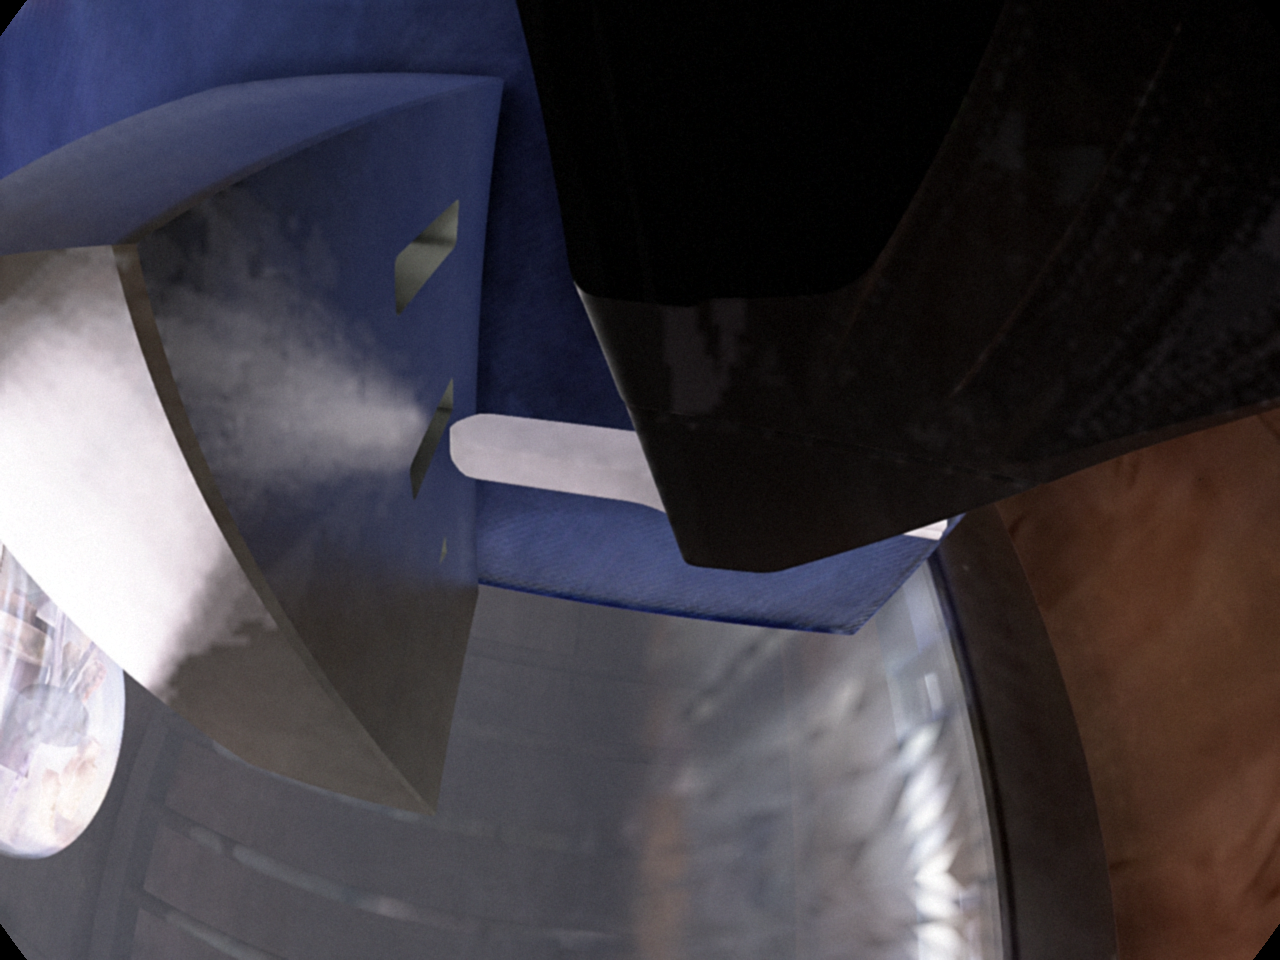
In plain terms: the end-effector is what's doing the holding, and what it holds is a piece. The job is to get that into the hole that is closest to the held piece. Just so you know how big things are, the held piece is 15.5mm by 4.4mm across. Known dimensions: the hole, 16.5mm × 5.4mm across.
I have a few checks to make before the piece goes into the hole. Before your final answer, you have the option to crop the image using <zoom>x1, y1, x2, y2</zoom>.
<zoom>340, 280, 650, 590</zoom>
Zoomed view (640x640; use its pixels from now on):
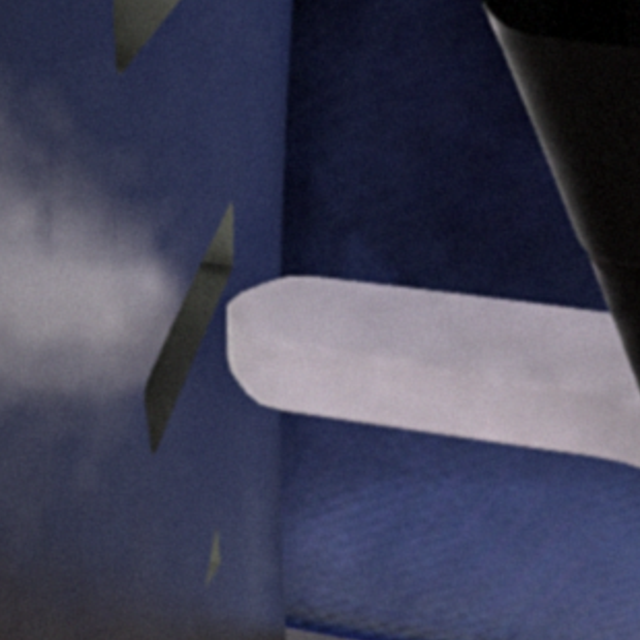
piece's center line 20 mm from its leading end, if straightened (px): (579, 391)
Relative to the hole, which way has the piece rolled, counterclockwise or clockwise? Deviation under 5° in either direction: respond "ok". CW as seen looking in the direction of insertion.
clockwise
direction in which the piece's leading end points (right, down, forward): [-0.98, -0.13, -0.13]
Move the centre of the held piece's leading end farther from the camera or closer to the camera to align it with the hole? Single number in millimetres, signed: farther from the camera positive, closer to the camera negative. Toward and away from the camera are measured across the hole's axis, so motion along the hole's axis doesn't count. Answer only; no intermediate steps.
0.4
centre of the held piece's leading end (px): (227, 331)
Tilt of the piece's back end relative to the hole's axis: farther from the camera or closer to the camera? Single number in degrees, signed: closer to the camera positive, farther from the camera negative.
0.8
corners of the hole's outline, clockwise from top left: (232, 197), (233, 266), (152, 461), (143, 389)
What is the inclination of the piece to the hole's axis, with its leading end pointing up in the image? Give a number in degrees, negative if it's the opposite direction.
-2.1
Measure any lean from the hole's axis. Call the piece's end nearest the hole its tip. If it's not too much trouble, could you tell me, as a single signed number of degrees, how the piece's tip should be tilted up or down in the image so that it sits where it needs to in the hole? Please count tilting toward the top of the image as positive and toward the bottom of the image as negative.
+2.1°
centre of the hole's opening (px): (193, 320)
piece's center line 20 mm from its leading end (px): (581, 379)
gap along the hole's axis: 2.2 mm
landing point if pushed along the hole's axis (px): (190, 325)
